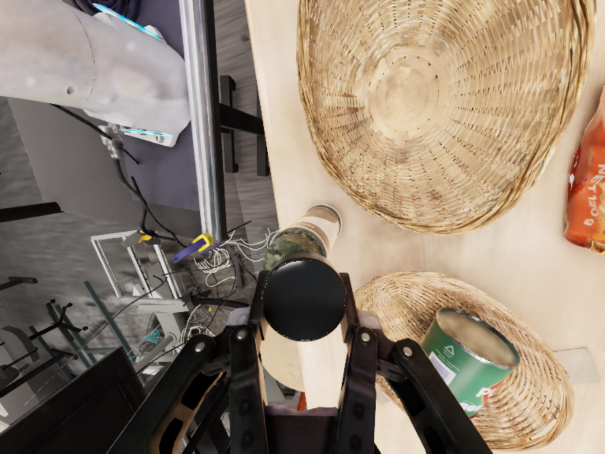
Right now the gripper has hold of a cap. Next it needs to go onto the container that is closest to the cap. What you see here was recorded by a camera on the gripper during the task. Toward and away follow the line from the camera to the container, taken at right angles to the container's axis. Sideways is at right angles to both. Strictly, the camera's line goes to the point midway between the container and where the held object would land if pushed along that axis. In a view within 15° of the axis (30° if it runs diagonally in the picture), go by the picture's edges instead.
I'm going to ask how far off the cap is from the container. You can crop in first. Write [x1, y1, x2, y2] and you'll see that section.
[190, 180, 380, 370]
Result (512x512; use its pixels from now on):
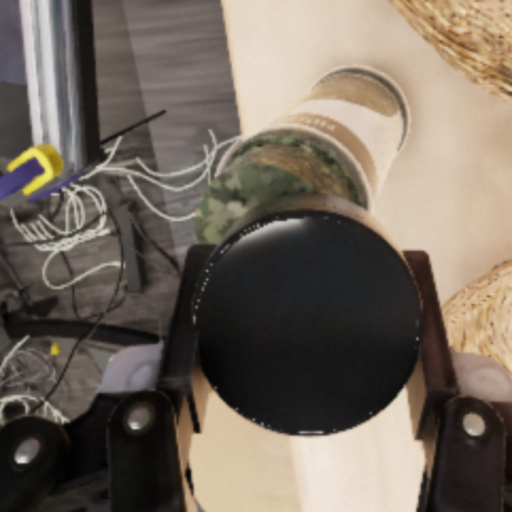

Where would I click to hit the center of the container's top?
[265, 237]

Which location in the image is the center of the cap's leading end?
[308, 292]

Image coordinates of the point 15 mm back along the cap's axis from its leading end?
[306, 317]

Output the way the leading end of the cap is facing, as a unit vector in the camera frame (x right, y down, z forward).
[0.03, -0.07, 1.00]

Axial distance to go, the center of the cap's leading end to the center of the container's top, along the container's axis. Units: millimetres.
9.4 mm

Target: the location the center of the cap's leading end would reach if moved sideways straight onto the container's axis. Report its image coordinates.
[252, 255]

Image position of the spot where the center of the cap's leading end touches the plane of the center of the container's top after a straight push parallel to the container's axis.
[318, 272]

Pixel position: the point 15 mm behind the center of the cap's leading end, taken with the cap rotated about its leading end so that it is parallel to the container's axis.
[289, 330]

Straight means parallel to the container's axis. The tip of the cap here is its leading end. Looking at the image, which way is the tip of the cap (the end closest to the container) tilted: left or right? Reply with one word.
left

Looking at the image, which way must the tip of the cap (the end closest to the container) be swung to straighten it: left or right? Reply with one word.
right

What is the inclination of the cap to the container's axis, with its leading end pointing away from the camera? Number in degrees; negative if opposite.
19

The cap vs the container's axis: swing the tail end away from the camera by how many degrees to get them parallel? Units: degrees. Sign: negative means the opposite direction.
19
